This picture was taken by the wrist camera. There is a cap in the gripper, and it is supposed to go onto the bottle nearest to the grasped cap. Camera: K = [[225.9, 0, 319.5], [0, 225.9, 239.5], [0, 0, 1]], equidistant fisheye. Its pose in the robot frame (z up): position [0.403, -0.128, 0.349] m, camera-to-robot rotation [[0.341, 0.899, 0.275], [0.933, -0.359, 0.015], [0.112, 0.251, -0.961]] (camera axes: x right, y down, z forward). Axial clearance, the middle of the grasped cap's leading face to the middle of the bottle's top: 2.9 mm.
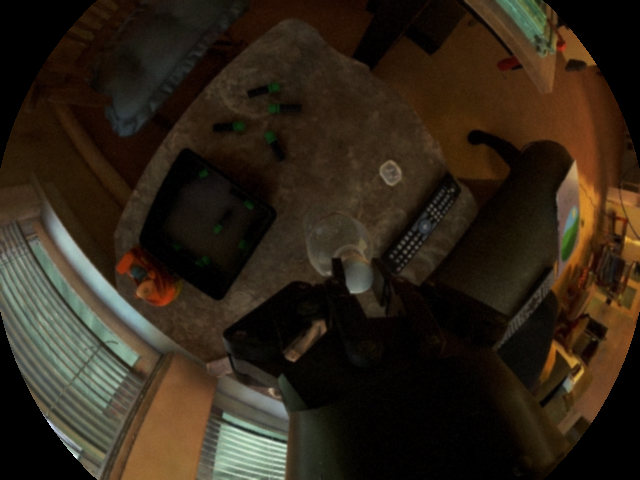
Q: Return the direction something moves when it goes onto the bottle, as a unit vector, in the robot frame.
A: [0.00, 0.00, -1.00]
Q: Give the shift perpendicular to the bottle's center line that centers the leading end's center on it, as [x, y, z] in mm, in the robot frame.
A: [-3.5, 0.5, 0.0]
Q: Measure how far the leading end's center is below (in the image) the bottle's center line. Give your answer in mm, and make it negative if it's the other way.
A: 3.5
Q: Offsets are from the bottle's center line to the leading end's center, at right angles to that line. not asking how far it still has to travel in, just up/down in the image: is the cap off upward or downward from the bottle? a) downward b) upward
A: a
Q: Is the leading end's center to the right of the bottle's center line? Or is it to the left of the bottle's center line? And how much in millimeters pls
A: 0.8 mm right
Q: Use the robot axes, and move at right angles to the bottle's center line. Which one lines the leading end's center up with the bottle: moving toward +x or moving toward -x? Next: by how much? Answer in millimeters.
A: 3.5 mm -x
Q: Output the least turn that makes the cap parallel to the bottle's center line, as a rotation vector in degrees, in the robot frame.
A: [-5, 4, 0]
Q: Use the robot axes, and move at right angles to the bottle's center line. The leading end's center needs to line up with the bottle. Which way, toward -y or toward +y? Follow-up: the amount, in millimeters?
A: 0.5 mm +y
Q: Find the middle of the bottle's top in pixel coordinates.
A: [353, 267]
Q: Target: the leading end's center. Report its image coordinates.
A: [355, 272]
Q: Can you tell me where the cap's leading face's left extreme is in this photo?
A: [337, 272]
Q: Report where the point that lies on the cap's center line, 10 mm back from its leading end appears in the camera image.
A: [357, 277]
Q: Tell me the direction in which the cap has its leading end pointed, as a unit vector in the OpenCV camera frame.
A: [-0.01, -0.22, 0.98]
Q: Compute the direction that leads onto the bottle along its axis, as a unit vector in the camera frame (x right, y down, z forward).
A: [-0.11, -0.25, 0.96]
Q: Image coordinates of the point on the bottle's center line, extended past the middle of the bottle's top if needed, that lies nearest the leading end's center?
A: [354, 268]
